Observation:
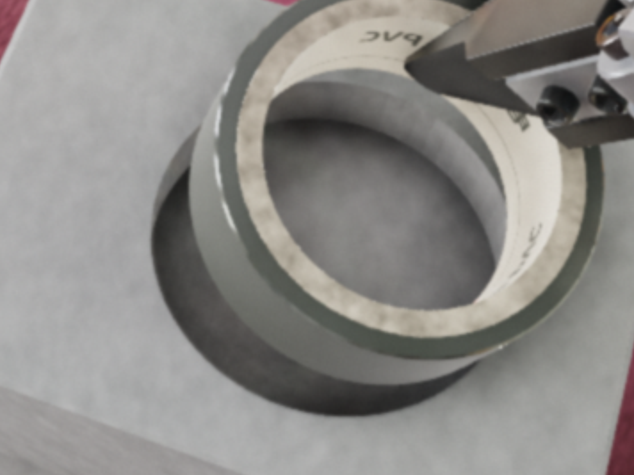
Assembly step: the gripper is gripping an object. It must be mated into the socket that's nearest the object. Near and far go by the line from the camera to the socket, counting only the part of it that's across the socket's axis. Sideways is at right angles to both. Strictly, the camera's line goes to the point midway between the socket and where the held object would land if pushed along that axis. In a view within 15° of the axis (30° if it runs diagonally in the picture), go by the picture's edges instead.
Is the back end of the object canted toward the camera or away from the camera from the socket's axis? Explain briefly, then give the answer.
Leading end at [370, 200]
20 mm back along its center line: [409, 162]
If it were straight, that would be at [392, 140]
The difference has a component of 13.8 px toward the camera
At about 6.07 px/mm, that's 13.8 / 6.07 = 2.3 mm
Its back end leans asin(2.3 / 20) = 7° that way, so its leading end points away from the camera
=> Toward
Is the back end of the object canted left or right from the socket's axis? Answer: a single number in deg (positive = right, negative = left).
+9
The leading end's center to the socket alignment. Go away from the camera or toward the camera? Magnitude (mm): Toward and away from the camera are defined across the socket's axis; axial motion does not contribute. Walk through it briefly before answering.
Leading end at [370, 200], socket at [333, 239]
Gap along the axis ≈ 8.3 mm
Pushed straight in, it lands at [362, 222]
Its miss has a component of 25.4 px away from the camera
Scale that way ≈ 5.65 px/mm
Offset = 25.4 / 5.65 = 4.5 mm
=> 4.5 mm toward
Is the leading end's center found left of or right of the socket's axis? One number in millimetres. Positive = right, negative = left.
+3.4
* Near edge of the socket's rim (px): [274, 403]
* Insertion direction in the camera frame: [-0.01, 0.49, 0.87]
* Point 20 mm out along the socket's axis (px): [352, 183]
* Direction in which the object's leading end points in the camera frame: [-0.12, 0.34, 0.93]
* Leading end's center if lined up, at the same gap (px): [340, 217]
